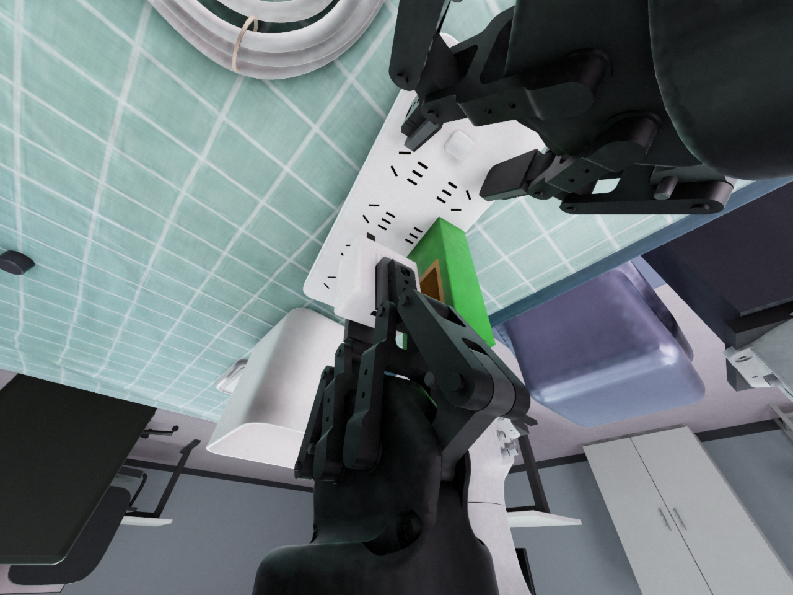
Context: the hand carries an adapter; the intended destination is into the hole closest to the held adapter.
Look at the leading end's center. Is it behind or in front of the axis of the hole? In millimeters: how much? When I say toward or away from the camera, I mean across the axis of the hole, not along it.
18 mm behind
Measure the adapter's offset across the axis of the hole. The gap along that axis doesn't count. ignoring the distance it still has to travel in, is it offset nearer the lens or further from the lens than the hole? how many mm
further from the lens, 18 mm
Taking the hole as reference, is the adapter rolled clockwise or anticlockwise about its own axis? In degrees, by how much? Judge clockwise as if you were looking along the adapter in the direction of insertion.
0.1 degrees clockwise
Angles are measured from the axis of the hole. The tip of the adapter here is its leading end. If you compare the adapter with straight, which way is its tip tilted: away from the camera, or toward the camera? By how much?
Away from the camera, 6.6 degrees
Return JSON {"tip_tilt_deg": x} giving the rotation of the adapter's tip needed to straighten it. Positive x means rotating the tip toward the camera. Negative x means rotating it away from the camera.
{"tip_tilt_deg": 6.6}
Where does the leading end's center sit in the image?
(408,298)
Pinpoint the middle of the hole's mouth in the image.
(424,305)
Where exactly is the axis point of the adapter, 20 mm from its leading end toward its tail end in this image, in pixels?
(384,288)
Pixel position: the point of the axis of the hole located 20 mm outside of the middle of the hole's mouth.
(397,294)
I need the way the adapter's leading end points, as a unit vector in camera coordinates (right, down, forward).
[0.81, 0.34, 0.47]
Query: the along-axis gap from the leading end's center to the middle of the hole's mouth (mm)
4
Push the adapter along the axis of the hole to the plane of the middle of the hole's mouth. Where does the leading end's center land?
(413,301)
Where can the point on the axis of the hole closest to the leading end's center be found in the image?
(419,303)
